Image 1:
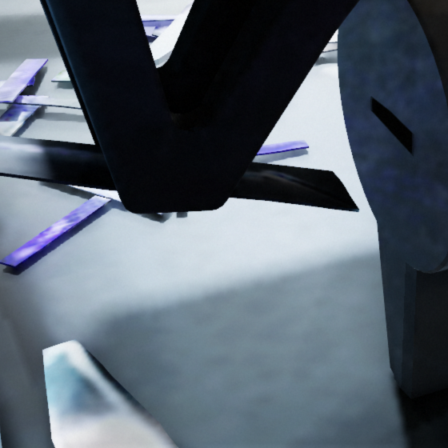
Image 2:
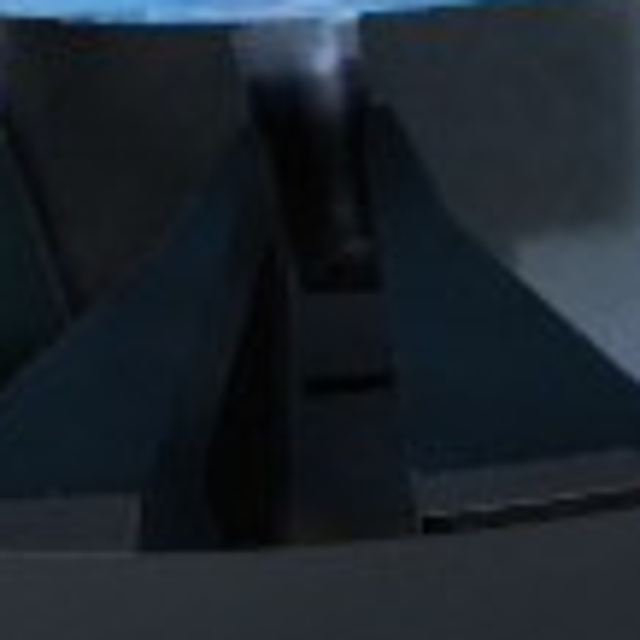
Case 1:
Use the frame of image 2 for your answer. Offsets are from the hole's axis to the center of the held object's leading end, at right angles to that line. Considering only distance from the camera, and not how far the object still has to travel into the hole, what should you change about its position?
Move it closer to the camera

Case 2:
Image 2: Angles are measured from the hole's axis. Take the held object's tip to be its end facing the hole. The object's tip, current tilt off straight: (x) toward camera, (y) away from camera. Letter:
y

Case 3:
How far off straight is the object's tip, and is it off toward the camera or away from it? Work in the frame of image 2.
19.5°, away from the camera
